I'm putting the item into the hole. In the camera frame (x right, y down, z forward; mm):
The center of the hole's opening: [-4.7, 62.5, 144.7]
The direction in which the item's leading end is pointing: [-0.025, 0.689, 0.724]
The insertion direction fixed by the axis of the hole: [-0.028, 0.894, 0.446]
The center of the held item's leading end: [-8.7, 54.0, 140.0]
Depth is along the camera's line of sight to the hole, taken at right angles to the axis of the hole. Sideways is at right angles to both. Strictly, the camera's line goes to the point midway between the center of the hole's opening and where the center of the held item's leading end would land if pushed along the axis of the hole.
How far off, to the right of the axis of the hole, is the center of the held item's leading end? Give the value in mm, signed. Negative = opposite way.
-4.3
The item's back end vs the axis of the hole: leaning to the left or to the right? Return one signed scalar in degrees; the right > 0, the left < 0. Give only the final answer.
-1
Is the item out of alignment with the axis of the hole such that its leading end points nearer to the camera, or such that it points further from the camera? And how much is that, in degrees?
further, 20 degrees
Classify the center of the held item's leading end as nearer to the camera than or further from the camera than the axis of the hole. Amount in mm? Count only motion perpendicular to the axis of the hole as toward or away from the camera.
nearer, 0.2 mm
